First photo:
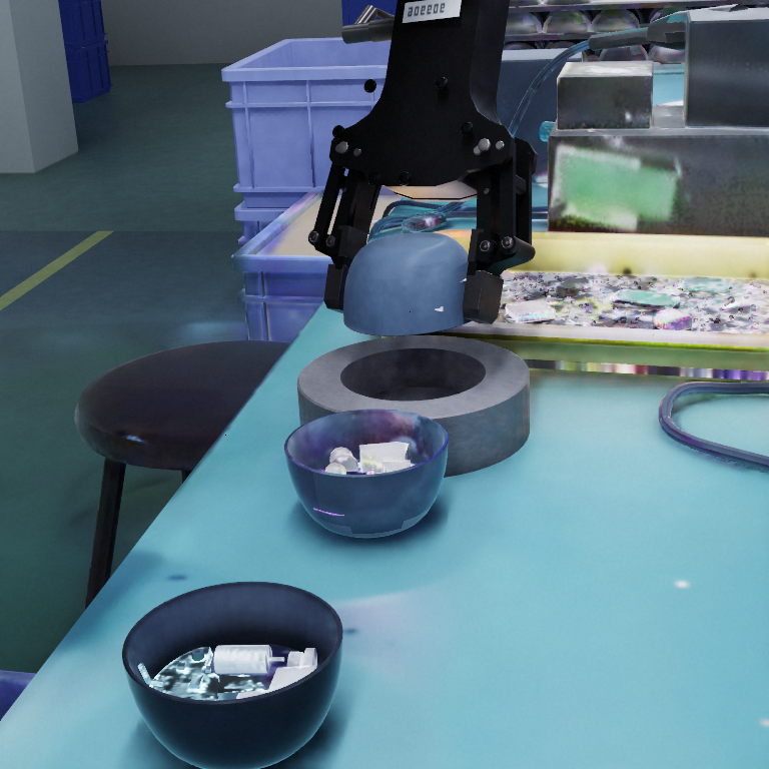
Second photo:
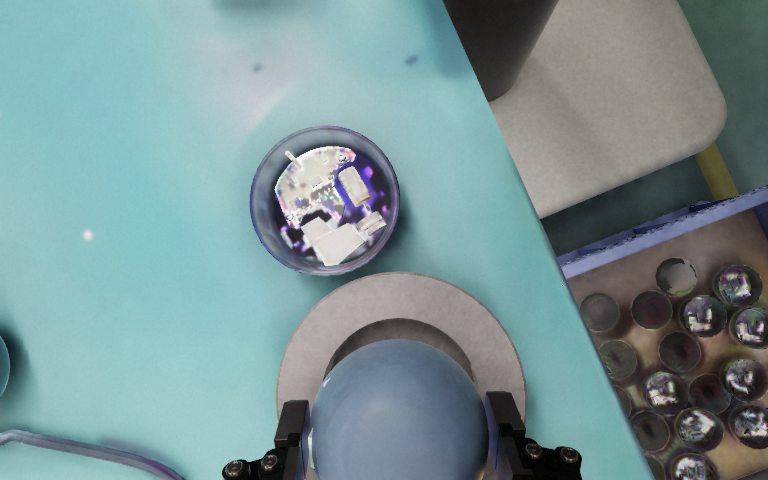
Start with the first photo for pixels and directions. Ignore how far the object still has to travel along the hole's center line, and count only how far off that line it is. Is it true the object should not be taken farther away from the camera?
Yes
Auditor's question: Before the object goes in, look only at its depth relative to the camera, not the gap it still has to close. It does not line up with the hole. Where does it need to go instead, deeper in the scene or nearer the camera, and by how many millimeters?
Nearer the camera, 3 mm
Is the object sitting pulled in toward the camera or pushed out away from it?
Pushed out away from the camera, 3 mm.
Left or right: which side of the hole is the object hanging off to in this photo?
right
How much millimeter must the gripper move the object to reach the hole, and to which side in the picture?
2 mm to the left
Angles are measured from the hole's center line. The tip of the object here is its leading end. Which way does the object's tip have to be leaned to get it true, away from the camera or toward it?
Away
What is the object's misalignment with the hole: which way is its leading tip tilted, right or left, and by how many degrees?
Right, 3.6 degrees
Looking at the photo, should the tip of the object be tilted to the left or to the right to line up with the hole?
To the left.
